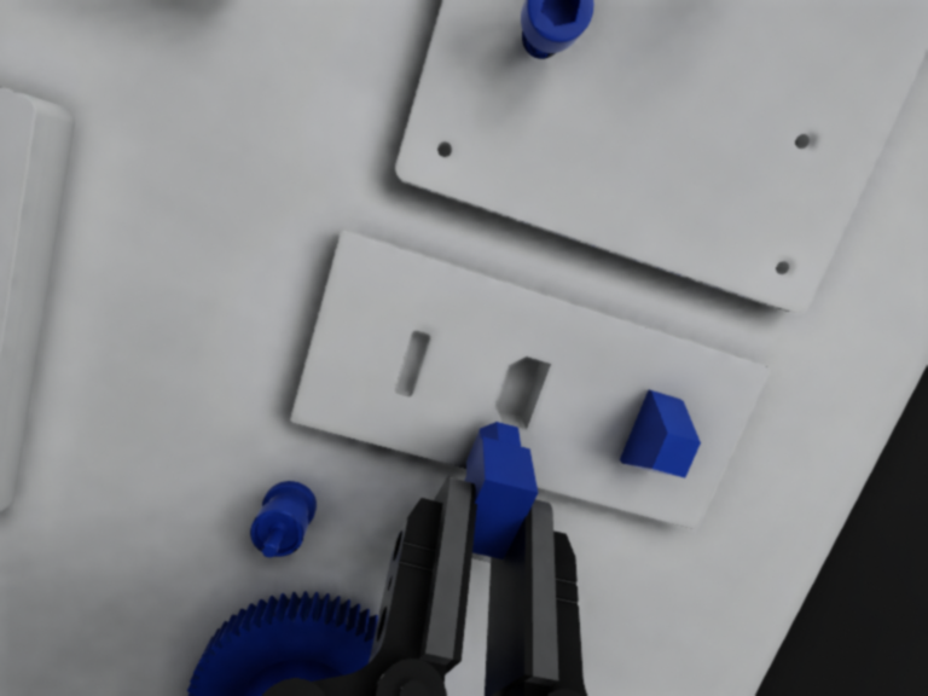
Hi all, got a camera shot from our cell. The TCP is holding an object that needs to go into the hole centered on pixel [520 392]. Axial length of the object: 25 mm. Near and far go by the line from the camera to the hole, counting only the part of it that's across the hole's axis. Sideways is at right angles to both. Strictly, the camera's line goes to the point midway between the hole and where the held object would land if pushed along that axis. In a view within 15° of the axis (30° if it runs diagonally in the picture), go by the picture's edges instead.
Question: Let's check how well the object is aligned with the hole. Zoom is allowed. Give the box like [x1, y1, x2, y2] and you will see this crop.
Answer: [310, 320, 630, 640]
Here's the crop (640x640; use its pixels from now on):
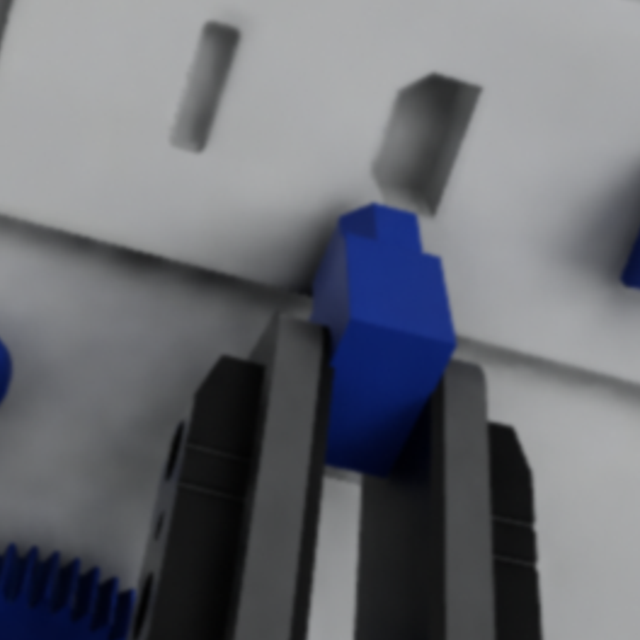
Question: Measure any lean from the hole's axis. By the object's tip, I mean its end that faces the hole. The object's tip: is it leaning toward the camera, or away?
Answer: toward
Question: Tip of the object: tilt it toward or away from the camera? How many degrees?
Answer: Away, 11°
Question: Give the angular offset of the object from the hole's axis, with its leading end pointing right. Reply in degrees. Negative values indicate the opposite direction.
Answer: 8
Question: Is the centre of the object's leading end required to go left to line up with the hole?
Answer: no
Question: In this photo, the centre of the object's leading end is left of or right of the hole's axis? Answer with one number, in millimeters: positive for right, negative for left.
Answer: -13
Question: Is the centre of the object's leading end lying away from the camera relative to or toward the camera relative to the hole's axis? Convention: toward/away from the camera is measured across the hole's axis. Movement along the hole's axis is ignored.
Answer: away
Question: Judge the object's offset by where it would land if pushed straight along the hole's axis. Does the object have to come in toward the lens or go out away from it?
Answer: in
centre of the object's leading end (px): (359, 258)
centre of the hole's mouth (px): (420, 143)
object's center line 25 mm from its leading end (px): (371, 400)
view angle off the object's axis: 38°
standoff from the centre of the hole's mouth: 3 mm
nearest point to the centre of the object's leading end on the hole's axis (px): (424, 150)
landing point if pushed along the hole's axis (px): (357, 250)
